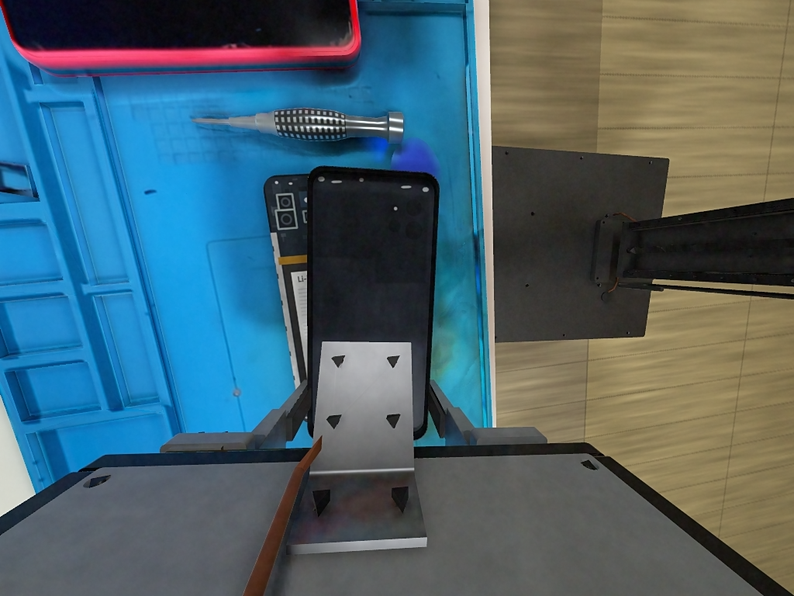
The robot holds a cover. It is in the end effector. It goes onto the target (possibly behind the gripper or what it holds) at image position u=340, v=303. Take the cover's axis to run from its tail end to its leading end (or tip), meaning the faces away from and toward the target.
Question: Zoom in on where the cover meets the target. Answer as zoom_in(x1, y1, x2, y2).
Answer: zoom_in(90, 0, 580, 490)
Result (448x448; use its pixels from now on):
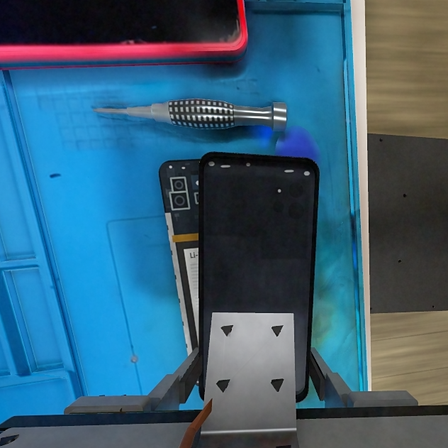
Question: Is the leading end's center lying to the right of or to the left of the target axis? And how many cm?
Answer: Right, 2.00 cm
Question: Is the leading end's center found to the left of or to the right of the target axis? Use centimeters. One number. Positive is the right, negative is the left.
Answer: 2.00
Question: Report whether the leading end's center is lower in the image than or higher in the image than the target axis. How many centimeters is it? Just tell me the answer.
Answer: Lower, 0.34 cm
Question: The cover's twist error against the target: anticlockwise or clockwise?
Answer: The twist error is clockwise.
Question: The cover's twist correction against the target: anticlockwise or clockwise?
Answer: The twist correction is anticlockwise.
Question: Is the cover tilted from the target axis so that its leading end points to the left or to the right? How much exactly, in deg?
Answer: Right, 4 degrees
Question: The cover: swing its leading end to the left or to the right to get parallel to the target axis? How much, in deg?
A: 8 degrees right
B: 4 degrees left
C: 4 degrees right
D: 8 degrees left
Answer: B
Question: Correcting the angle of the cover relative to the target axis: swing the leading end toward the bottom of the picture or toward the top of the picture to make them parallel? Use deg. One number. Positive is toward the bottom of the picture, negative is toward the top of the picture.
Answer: -2
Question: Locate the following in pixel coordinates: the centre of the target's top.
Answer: (229, 277)
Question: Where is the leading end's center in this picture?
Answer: (257, 284)
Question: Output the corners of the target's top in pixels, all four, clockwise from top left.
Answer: (155, 159), (269, 154), (289, 373), (192, 390)
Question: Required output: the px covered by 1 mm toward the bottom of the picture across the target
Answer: 1.4
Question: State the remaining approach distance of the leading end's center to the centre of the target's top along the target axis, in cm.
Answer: Hard to tell from nearly end-on: probably 0.00 to 1.20 cm. A side view would help.
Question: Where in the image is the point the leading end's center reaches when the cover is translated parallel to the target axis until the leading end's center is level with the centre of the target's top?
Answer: (257, 281)
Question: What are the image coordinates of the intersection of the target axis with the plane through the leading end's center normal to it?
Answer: (228, 279)
